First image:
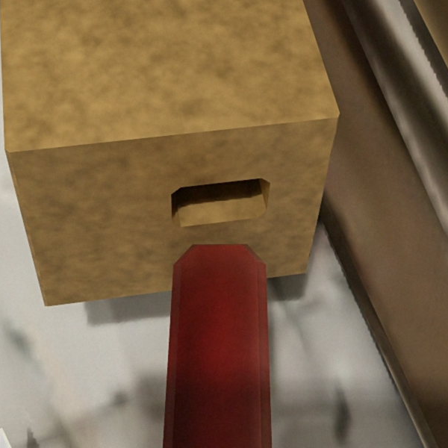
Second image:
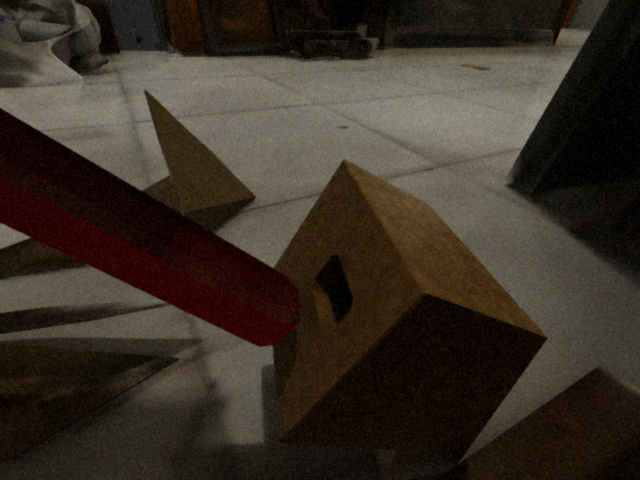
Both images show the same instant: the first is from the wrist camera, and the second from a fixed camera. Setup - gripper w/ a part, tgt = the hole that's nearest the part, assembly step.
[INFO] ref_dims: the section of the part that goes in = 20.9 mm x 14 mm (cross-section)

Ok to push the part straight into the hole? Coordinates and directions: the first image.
Not yet. Swing the part's back end 10° right and 9° away from the camera, pivoting on its leading end. Twist it 2° clockwise, as seen from its back end. Shift the part 2 mm right and 14 mm towards the camera. Then guide it straight in.

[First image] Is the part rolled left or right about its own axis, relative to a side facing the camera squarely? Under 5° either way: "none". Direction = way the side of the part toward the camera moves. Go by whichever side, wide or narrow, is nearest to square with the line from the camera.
none
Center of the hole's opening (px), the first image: x=220, y=203
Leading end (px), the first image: x=220, y=258
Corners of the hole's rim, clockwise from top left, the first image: x=171, y=188, x=271, y=176, x=265, y=216, x=171, y=228
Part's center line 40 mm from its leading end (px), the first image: x=216, y=410
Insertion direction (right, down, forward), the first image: [-0.17, -0.80, 0.57]
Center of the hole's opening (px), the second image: x=330, y=292
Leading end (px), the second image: x=289, y=318
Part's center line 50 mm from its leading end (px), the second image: x=123, y=228
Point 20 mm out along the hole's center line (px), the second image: x=266, y=272
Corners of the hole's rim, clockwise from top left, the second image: x=335, y=250, x=355, y=304, x=324, y=340, x=310, y=284
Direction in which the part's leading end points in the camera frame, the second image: [0.79, 0.52, 0.33]
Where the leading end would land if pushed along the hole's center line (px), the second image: x=305, y=322
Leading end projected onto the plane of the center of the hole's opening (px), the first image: x=216, y=238

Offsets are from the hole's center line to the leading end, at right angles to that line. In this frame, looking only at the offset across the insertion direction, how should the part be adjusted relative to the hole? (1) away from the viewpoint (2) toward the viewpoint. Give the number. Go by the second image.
2
